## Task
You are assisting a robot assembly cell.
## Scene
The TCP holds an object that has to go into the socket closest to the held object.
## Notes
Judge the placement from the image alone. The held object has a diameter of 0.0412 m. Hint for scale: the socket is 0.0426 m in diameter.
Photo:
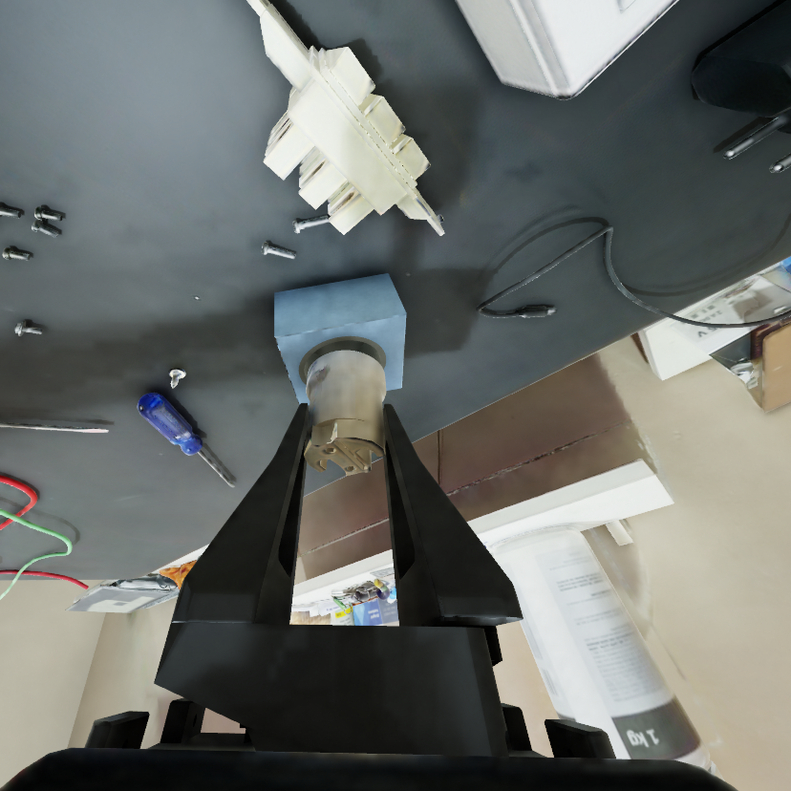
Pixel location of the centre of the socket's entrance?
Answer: [343, 367]

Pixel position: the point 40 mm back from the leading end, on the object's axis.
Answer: [345, 448]

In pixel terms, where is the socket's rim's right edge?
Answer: [381, 360]

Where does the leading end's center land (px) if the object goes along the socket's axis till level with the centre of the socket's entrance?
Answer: [344, 367]

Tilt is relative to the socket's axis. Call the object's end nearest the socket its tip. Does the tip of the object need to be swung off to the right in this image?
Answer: No.

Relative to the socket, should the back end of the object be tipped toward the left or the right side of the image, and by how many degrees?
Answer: Toward the right side, 8.8 degrees

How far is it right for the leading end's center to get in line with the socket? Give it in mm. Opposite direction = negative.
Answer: -0.6

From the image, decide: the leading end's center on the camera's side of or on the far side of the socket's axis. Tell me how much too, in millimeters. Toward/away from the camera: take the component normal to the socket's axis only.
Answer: Camera's side, 0.3 mm

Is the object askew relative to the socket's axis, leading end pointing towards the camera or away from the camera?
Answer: Away
